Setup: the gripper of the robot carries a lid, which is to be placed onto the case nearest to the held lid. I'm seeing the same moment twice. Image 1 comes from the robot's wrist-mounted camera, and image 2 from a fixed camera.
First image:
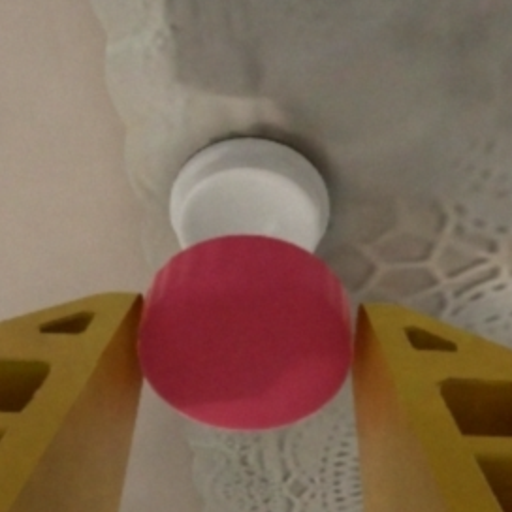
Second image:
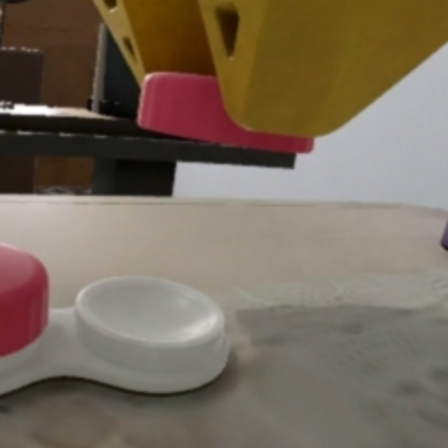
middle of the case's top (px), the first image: (247, 229)
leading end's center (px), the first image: (247, 315)
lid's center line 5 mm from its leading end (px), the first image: (245, 342)
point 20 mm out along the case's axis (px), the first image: (242, 307)
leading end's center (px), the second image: (225, 136)
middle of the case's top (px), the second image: (151, 306)
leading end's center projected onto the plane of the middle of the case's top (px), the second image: (196, 307)
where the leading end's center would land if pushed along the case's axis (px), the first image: (254, 192)
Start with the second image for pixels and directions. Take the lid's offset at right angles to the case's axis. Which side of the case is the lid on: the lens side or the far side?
the far side
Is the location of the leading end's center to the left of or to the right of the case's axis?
right
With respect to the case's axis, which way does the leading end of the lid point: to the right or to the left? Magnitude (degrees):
0.0°
